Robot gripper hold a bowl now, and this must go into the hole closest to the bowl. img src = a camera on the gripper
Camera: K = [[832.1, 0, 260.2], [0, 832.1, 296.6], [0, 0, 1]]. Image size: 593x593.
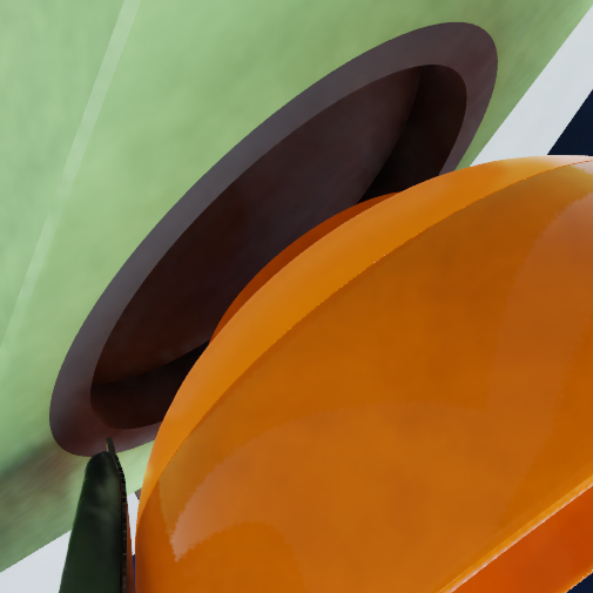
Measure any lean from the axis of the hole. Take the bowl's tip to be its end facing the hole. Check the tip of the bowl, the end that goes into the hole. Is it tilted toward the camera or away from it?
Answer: Away from it

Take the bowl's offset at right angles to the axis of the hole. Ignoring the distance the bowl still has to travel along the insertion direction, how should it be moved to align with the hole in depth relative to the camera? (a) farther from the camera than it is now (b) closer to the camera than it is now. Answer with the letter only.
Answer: b

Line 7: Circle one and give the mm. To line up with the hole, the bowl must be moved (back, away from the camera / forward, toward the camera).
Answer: Forward, toward the camera, 4 mm

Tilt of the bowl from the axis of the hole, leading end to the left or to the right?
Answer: right

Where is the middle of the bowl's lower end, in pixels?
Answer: (334, 307)

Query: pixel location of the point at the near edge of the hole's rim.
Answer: (221, 193)

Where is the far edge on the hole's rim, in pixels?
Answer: (330, 306)

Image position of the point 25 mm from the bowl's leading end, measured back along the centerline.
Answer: (423, 418)

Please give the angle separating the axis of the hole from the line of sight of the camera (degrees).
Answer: 72°

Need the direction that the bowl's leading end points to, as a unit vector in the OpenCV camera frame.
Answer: [-0.52, -0.70, 0.49]

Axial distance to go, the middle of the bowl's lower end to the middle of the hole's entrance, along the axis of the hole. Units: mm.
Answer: 10 mm

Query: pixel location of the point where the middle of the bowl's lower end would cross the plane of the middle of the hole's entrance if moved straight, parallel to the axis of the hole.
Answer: (297, 268)
